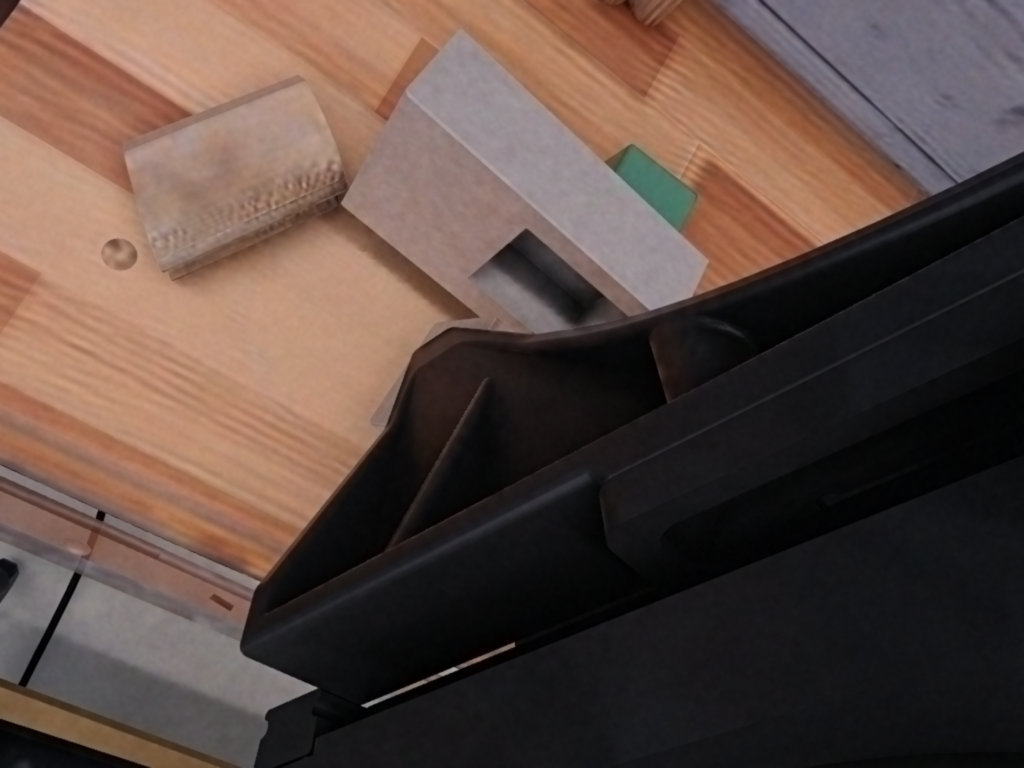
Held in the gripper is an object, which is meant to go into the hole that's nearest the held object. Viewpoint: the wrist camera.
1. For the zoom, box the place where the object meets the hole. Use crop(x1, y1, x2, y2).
crop(410, 160, 750, 500)
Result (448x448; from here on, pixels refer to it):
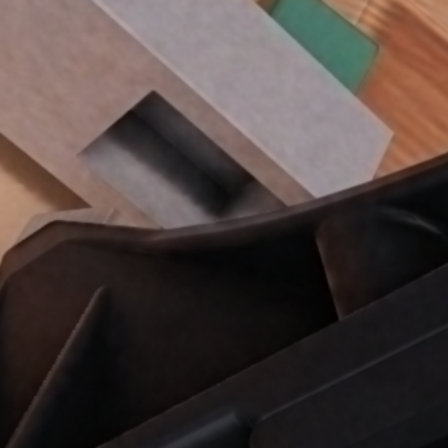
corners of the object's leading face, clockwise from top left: [33, 213], [116, 203], [236, 311], [142, 305]
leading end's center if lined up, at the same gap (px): [126, 263]
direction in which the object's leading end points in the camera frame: [0.50, -0.82, 0.29]
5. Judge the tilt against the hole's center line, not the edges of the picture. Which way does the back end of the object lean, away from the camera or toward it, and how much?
Away from the camera, 9 degrees.
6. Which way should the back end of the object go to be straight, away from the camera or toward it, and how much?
Toward the camera, 9 degrees.
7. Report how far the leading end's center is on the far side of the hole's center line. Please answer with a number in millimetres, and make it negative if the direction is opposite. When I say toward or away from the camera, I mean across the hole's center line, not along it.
-2
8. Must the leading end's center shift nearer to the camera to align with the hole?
no
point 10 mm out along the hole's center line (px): [153, 219]
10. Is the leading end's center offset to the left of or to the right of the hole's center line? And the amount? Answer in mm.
0 mm
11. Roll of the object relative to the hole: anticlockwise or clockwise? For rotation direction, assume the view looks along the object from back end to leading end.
clockwise
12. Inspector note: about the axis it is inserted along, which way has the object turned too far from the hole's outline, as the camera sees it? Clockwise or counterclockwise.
clockwise
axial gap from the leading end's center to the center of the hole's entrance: 21 mm
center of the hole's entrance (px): [176, 180]
